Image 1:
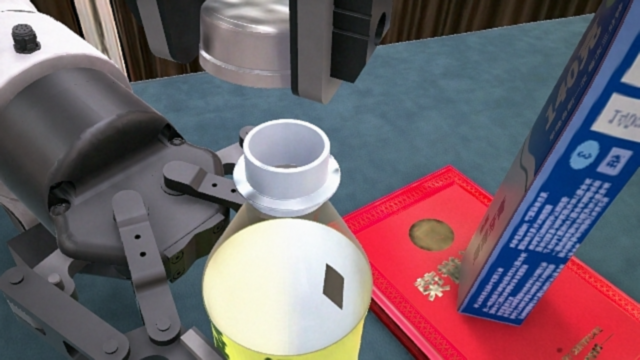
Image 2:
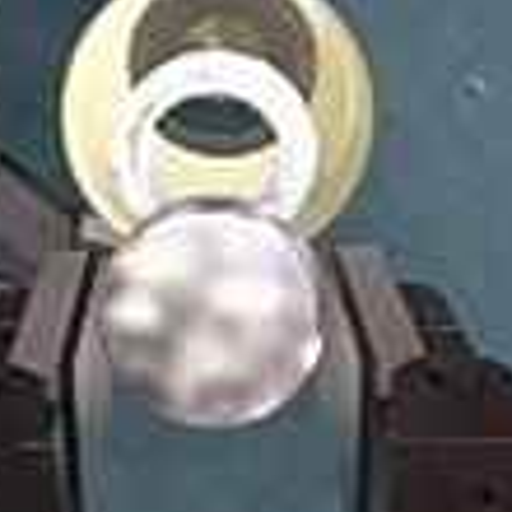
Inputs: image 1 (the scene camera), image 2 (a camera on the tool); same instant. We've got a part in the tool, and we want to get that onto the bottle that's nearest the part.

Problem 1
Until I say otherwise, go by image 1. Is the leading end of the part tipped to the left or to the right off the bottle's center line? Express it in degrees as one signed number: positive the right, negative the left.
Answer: -5
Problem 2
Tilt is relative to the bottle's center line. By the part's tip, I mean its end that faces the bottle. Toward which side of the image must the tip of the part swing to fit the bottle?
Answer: Right
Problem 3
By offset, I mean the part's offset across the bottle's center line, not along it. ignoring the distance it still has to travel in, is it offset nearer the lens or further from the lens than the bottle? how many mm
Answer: nearer the lens, 11.3 mm
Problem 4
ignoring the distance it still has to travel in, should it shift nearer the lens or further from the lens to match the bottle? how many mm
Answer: further from the lens, 11.3 mm
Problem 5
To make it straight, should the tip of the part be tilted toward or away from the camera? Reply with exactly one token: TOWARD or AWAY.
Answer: AWAY
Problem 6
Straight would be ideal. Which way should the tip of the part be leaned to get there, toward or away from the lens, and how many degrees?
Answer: Away from the lens, 8°
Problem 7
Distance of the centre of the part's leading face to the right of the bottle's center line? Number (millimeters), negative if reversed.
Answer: -5.8
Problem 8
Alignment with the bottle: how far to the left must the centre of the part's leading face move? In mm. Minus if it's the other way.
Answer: -5.8
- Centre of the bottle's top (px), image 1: (286, 143)
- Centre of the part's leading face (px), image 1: (262, 62)
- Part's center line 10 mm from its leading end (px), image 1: (264, 19)
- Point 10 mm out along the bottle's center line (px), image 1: (286, 114)
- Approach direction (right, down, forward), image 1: [-0.04, 0.74, 0.67]
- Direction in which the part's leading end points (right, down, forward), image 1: [-0.11, 0.83, 0.55]
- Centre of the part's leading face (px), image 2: (213, 304)
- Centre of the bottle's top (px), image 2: (212, 164)
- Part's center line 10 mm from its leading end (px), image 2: (214, 313)
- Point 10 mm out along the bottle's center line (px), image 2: (212, 176)
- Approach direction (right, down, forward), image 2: [0.03, -0.14, 0.99]
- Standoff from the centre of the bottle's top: 32.2 mm
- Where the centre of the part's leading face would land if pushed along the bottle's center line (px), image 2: (214, 247)
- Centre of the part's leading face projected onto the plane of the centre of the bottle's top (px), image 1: (266, 169)
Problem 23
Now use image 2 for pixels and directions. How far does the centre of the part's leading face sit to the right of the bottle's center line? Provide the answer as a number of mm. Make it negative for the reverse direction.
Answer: +0.3
